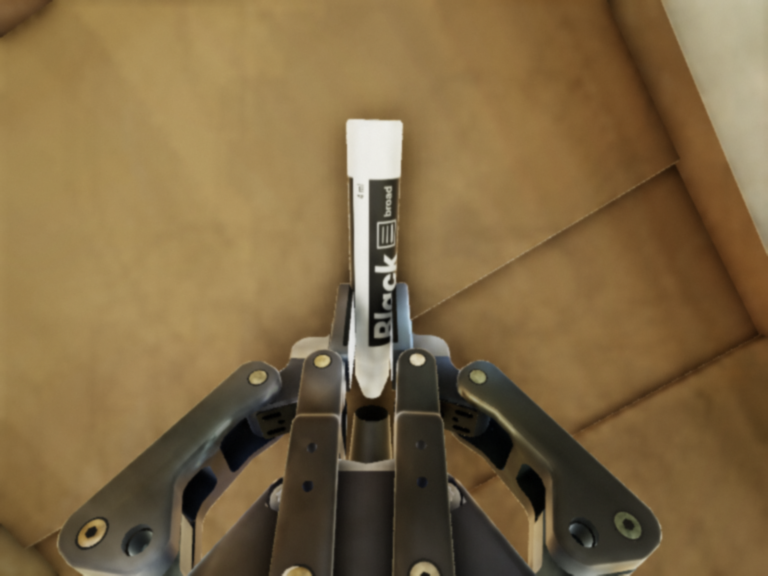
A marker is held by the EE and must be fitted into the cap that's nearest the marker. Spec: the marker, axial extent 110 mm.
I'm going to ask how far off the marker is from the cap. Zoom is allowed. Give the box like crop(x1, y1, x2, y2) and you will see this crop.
crop(280, 290, 440, 450)
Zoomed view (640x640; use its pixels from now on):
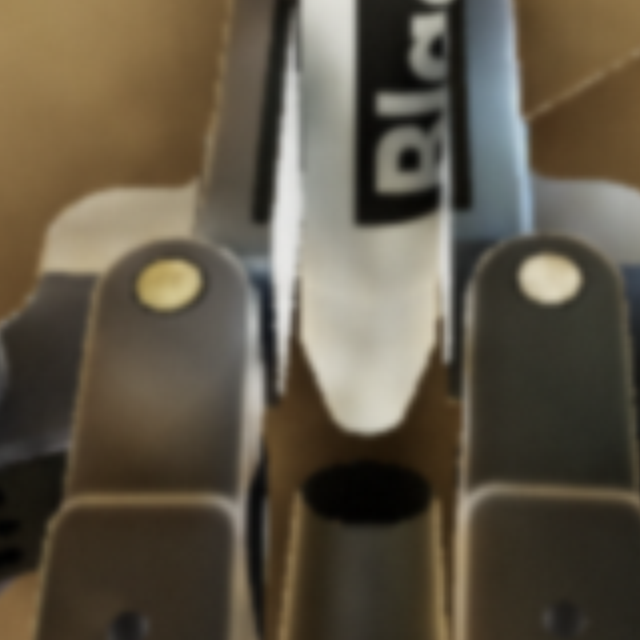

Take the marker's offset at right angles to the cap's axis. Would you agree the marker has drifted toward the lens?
No

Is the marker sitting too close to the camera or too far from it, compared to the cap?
Too far

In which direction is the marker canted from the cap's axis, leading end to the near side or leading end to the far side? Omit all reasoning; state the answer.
far side

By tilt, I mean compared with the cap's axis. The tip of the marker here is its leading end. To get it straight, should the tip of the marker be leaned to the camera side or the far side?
Lean it 14° to the camera side.
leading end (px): x=367, y=409
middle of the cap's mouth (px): x=367, y=494
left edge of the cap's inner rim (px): x=299, y=493
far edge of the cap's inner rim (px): x=367, y=463
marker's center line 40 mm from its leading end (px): x=371, y=81
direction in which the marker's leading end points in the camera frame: [-0.02, 0.92, 0.40]
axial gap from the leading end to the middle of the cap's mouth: 8.9 mm
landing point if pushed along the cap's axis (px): x=366, y=485
